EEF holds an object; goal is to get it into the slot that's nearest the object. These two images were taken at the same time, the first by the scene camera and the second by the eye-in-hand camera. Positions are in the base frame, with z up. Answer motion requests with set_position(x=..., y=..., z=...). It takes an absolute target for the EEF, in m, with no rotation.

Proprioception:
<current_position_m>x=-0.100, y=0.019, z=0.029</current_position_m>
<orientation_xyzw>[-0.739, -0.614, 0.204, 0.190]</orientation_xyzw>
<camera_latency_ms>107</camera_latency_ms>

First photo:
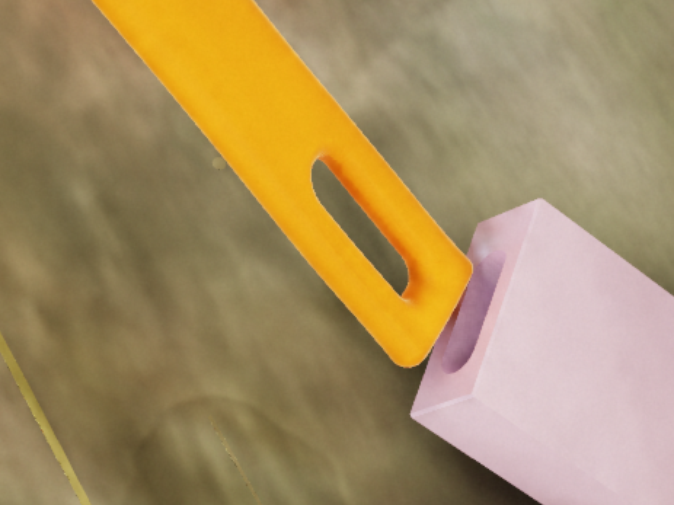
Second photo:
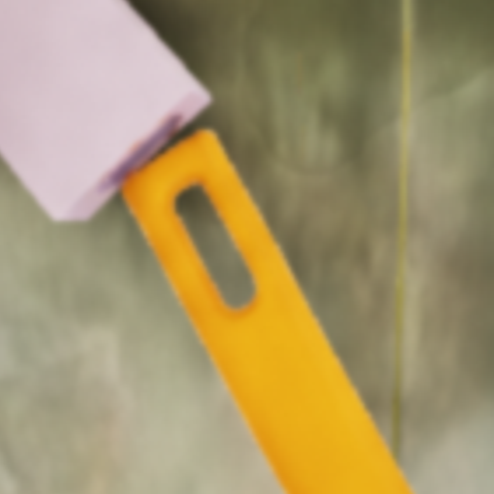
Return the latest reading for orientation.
[-0.739, -0.614, 0.204, 0.190]
